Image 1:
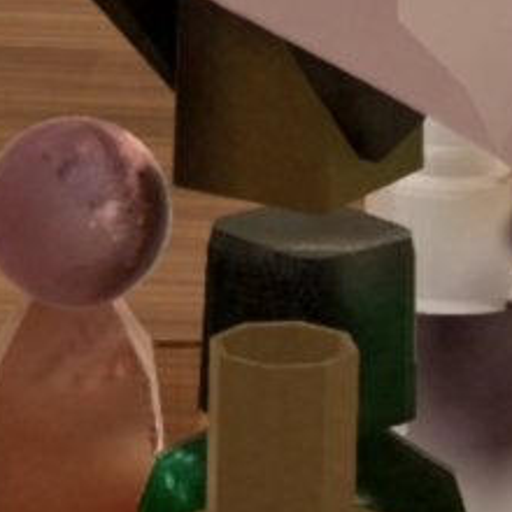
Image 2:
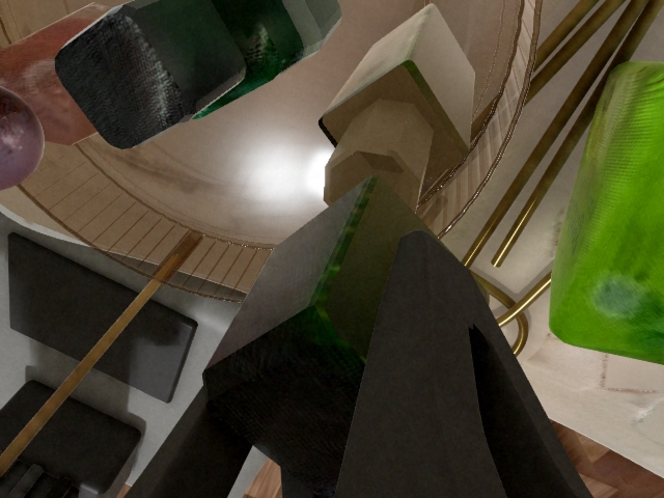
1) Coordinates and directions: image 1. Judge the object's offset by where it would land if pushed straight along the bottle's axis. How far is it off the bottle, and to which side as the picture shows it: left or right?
1.6 mm to the right

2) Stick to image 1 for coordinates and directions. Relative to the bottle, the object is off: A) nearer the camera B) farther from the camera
A

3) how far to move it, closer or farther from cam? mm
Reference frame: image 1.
farther, 6.8 mm
